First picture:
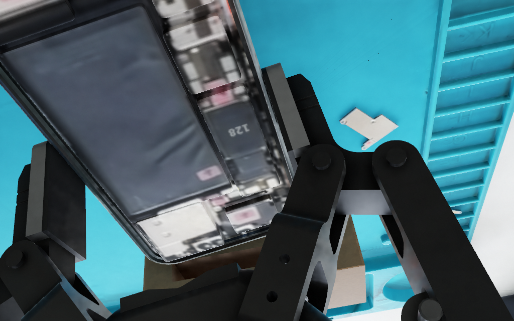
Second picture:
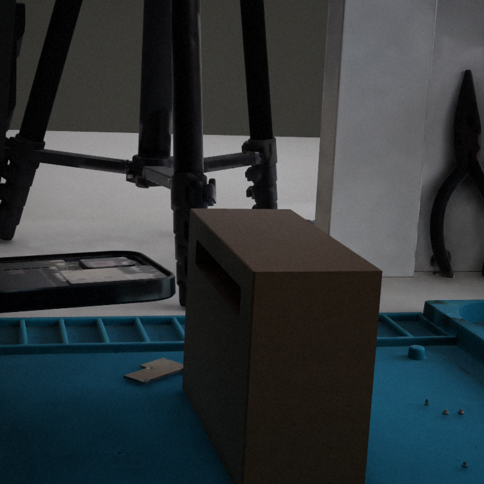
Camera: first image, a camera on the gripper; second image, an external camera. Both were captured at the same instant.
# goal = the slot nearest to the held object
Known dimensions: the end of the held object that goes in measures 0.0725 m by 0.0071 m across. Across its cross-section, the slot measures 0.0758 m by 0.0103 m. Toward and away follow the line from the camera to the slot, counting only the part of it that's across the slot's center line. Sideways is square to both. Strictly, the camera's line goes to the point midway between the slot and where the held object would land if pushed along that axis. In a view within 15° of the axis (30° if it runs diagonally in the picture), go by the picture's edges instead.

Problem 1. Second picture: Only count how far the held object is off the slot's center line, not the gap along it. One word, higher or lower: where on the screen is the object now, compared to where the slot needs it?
higher
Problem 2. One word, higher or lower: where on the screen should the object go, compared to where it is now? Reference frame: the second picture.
lower
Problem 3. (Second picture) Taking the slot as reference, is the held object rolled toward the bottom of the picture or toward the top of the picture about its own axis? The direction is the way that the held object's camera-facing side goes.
Up
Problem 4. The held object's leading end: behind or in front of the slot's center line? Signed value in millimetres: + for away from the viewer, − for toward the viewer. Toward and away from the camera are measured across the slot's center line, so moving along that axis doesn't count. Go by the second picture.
-2.4
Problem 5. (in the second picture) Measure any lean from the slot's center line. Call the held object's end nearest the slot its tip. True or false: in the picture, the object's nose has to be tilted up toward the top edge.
False
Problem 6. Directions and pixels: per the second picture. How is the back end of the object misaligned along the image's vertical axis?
Tilted down
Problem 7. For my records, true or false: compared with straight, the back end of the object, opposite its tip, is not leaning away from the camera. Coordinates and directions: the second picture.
True
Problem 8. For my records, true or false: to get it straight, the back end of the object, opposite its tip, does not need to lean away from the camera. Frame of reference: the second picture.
False
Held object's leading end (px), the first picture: (232, 240)
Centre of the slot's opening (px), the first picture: (246, 258)
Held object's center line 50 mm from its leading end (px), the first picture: (193, 172)
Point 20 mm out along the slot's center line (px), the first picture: (237, 238)
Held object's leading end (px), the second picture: (158, 271)
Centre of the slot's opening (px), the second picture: (216, 275)
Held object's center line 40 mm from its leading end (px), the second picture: (46, 279)
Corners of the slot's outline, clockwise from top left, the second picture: (196, 239), (241, 288), (239, 318), (195, 264)
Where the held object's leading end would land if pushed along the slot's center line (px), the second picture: (217, 271)
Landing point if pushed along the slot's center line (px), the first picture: (242, 262)
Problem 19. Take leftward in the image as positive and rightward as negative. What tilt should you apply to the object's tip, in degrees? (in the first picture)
3°
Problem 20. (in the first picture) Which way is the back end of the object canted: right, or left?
It's canted left.
